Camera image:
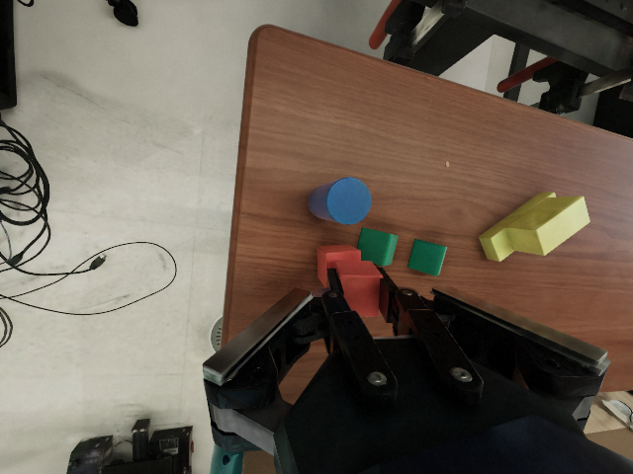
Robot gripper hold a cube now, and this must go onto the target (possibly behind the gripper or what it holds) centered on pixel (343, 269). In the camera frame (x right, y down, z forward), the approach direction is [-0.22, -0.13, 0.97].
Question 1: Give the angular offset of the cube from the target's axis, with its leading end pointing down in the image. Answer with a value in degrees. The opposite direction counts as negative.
-5.2

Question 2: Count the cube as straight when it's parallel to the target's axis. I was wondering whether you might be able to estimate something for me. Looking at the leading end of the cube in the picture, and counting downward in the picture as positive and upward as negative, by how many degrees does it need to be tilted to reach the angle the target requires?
+5.2°

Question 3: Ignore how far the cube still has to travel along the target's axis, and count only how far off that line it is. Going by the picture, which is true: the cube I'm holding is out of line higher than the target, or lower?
lower

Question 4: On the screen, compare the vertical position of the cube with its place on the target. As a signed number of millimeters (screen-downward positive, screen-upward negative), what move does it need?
-5.2 mm

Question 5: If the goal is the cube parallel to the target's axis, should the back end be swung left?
no

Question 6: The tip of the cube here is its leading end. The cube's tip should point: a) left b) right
a

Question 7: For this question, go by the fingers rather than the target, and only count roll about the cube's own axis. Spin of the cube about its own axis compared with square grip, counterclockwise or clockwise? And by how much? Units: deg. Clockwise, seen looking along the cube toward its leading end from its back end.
3.5° clockwise

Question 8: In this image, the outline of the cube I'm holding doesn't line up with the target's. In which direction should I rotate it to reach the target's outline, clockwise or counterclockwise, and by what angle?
Counterclockwise, 3.7°.
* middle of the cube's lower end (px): (351, 278)
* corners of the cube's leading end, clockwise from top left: (333, 259), (371, 260), (367, 296), (331, 295)
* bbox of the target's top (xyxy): [325, 250, 361, 289]
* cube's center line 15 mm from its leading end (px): (354, 286)
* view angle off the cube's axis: 25.1°
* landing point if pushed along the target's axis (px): (348, 275)
